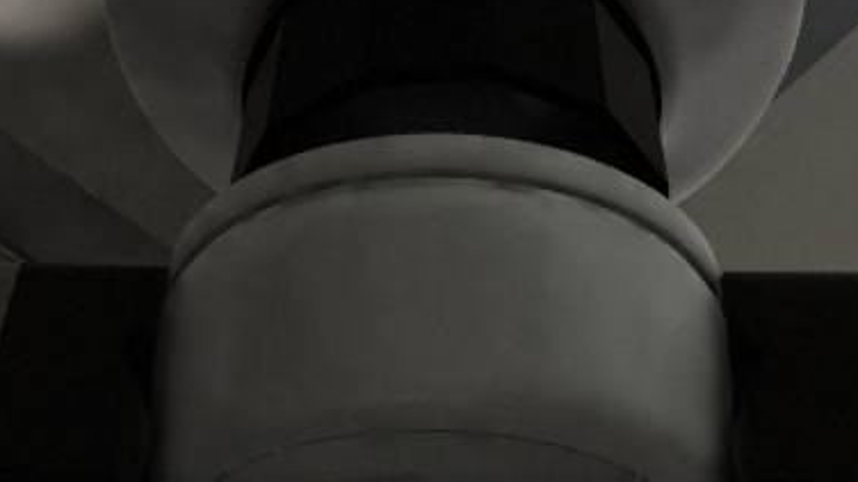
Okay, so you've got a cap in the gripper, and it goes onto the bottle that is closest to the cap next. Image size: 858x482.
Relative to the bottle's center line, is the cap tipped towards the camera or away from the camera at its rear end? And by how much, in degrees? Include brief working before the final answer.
If it were straight, the cap would be seen about 46° from end-on
It's seen about 58° from end-on
Its rear end leans 58 - 46 = 12° away from the camera, so its leading end points towards the camera
Answer: away, 12°
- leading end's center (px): (444, 297)
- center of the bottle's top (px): (450, 243)
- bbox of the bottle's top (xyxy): [230, 68, 669, 389]
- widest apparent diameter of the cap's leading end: 551 px
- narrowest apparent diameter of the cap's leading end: 297 px
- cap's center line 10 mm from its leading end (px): (441, 422)
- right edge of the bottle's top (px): (674, 246)
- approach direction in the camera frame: [0.01, -0.60, 0.80]
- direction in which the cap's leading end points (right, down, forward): [0.02, -0.76, 0.65]
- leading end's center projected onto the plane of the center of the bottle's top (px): (445, 244)
